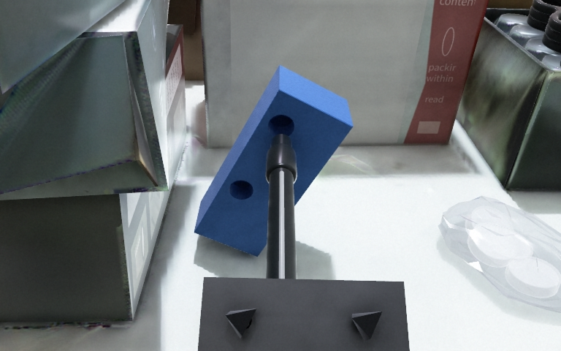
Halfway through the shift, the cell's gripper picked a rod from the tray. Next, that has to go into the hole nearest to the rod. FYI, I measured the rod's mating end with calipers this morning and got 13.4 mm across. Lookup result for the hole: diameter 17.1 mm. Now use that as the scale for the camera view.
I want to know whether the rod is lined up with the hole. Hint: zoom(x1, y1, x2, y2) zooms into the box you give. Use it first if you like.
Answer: zoom(220, 100, 320, 200)
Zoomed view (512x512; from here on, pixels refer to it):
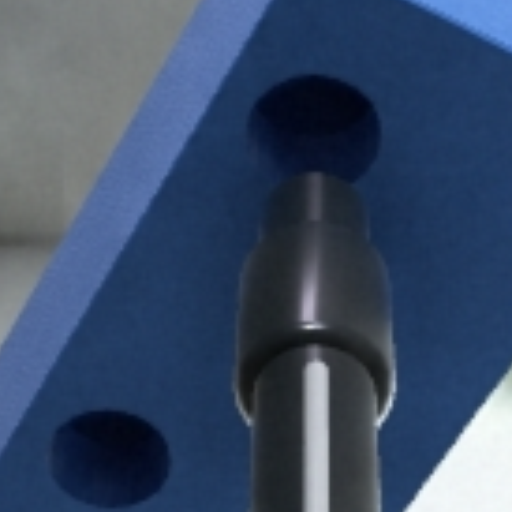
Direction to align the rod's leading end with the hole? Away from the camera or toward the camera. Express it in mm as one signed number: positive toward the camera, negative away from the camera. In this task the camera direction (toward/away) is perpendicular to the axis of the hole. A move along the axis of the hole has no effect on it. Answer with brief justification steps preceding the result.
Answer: Leading end at (314, 214), hole at (313, 135)
Gap along the axis ≈ 8.5 mm
Pushed straight in, it lands at (314, 179)
Its miss has a component of 44.0 px away from the camera
Scale that way ≈ 6.83 px/mm
Offset = 44.0 / 6.83 = 6.4 mm
=> 6.4
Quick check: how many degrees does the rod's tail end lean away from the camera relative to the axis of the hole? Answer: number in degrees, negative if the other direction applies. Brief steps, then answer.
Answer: Leading end at (314, 214)
50 mm back along its center line: (314, 449)
If it were straight, that would be at (314, 460)
The difference has a component of 11.2 px toward the camera
At about 7.37 px/mm, that's 11.2 / 7.37 = 1.5 mm
Its tail end leans asin(1.5 / 50) = 2° that way, so its leading end points away from the camera
=> -2
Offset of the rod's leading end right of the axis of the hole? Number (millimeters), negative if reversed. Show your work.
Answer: Leading end at (314, 214), hole at (313, 135)
Gap along the axis ≈ 8.5 mm
Pushed straight in, it lands at (314, 179)
Its miss has a component of 1.2 px right
Scale that way ≈ 7.89 px/mm
Offset = 1.2 / 7.89 = 0.2 mm
=> 0.2
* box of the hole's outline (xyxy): [245, 75, 380, 193]
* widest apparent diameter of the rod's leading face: 109 px
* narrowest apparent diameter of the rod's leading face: 94 px
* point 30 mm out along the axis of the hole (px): (313, 265)
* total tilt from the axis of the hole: 2°
